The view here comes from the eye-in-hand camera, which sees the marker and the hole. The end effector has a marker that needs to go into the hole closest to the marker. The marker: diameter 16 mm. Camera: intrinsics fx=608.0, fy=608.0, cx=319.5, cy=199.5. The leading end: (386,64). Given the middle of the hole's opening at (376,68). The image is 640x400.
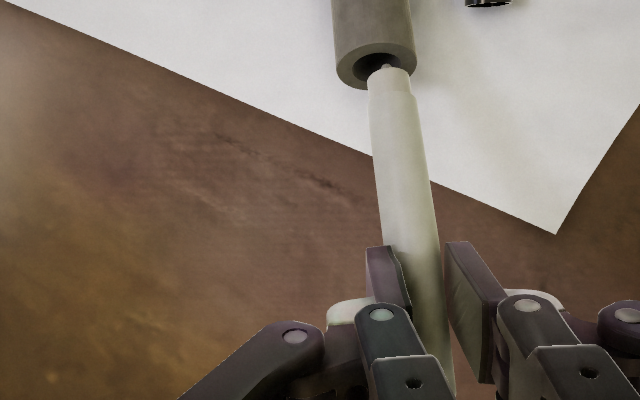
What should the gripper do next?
Tilt the marker's rear end 2° to the far side, pivoting on its leading end. Move the marker 0.0031 m left and 0.0032 m to the far side. Then push it straight in.
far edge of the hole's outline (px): (378,81)
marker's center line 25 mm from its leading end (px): (394,129)
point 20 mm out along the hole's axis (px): (382,119)
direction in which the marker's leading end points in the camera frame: [-0.06, -0.90, 0.43]
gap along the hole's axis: 0.0015 m
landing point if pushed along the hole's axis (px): (385,61)
